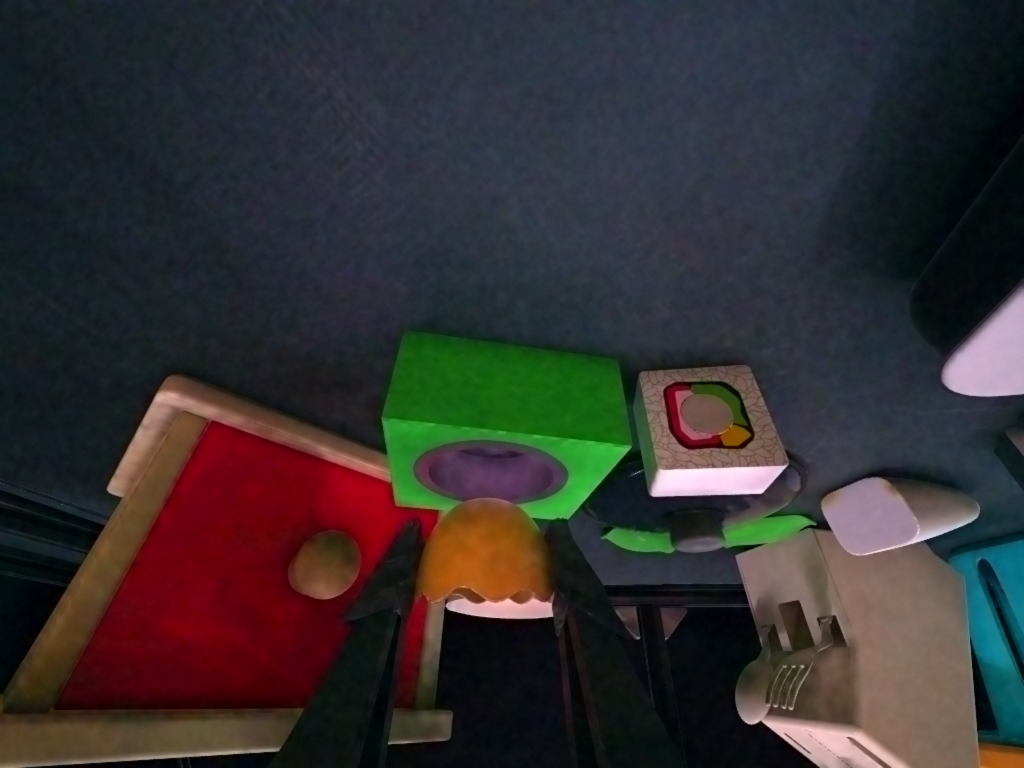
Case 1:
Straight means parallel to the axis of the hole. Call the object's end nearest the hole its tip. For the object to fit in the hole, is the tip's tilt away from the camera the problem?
No

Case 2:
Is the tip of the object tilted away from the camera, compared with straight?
No

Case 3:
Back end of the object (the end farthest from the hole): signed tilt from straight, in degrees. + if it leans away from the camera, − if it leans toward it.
7°

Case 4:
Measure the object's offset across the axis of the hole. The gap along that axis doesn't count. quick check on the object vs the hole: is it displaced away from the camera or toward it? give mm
away from the camera, 2.8 mm

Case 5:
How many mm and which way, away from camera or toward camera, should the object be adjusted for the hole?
2.8 mm toward the camera.

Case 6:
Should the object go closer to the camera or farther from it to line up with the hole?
Closer
